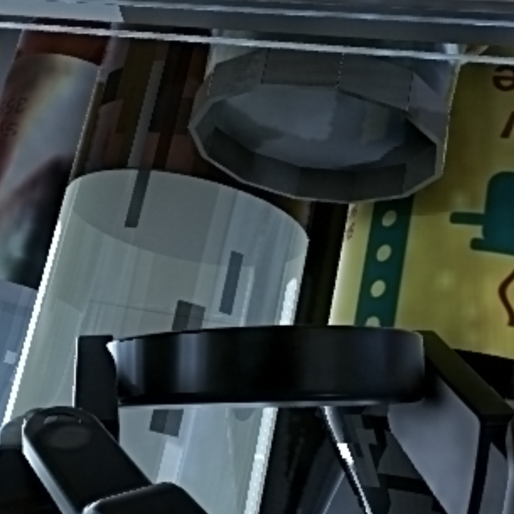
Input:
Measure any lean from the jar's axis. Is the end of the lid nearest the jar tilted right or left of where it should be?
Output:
left
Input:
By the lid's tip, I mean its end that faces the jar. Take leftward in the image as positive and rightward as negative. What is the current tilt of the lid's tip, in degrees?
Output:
14°
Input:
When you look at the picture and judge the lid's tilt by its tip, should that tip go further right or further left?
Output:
The tip should go further right.
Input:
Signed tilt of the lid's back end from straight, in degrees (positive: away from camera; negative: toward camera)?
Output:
+8°
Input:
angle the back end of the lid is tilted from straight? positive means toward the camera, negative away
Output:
-8°
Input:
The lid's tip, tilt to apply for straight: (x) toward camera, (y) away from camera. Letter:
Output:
y
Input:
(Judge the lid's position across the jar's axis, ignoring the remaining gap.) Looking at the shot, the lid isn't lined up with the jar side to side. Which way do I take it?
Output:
Right
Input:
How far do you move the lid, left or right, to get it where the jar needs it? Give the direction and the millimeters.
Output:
2.6 mm right
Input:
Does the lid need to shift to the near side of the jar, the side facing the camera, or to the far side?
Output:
far
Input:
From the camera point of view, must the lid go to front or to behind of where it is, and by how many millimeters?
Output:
To behind, 2.6 mm
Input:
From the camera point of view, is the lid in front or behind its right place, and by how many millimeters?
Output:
In front, 2.6 mm
